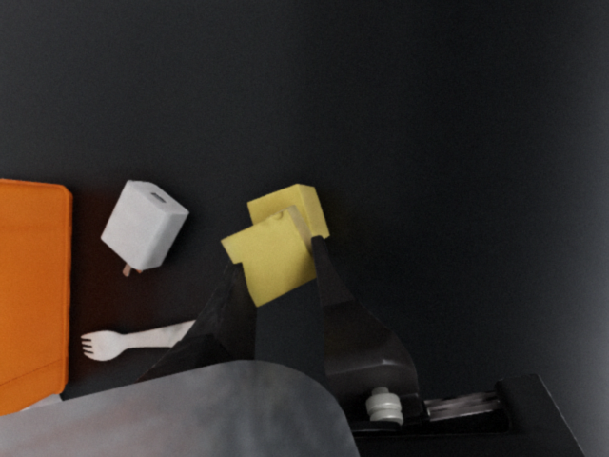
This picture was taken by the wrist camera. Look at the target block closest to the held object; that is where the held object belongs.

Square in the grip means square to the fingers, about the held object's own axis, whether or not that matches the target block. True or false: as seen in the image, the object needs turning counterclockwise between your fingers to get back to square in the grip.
False
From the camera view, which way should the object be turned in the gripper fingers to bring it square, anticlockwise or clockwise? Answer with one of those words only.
clockwise
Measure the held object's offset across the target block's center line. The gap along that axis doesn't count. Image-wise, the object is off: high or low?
Low
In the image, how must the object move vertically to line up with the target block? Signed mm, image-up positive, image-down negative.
+14.0 mm
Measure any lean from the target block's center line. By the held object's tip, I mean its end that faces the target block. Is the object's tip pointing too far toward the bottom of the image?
No
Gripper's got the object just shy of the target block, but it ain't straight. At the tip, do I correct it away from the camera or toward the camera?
Toward
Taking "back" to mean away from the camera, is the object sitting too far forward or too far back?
too far forward
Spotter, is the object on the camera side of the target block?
Yes
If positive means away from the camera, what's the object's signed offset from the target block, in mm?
-3.7 mm
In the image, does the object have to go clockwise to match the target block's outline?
Yes.
